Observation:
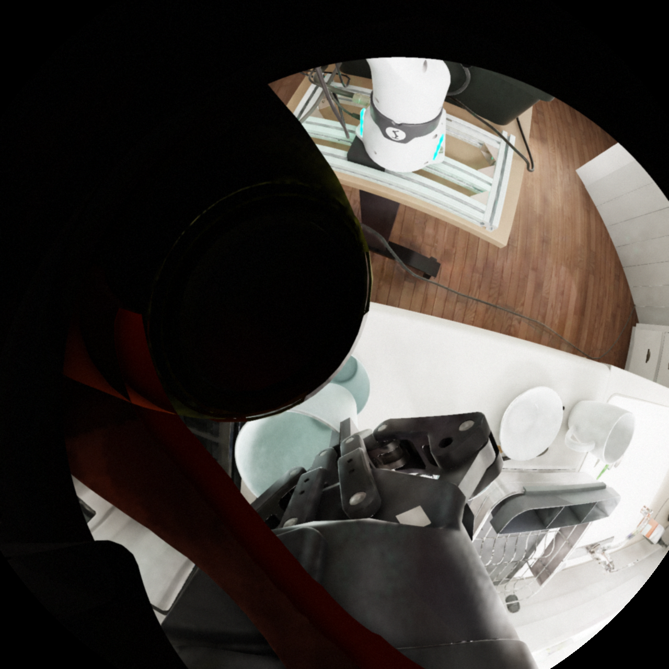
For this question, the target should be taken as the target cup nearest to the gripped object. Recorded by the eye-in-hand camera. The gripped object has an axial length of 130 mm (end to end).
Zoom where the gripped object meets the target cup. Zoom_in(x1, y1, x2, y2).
zoom_in(240, 300, 420, 480)
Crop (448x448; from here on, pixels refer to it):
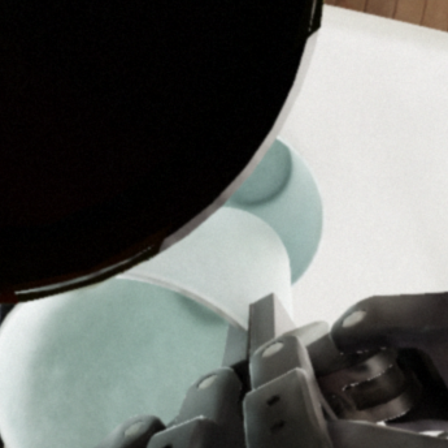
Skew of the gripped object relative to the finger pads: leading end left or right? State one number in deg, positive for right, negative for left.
8
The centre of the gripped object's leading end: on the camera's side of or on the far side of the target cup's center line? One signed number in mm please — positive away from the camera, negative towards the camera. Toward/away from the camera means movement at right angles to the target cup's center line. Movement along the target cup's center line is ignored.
18.4
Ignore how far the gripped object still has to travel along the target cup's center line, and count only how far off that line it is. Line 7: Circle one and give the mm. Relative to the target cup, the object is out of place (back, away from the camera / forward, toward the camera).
Back, away from the camera, 18.4 mm
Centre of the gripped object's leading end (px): [227, 267]
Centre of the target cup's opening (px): [225, 218]
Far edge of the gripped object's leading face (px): [207, 319]
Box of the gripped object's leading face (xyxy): [166, 206, 289, 324]
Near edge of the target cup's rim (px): [258, 129]
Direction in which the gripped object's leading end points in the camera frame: [0.18, -0.08, 0.98]
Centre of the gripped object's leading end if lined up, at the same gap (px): [223, 223]
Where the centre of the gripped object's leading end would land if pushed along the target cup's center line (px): [229, 261]
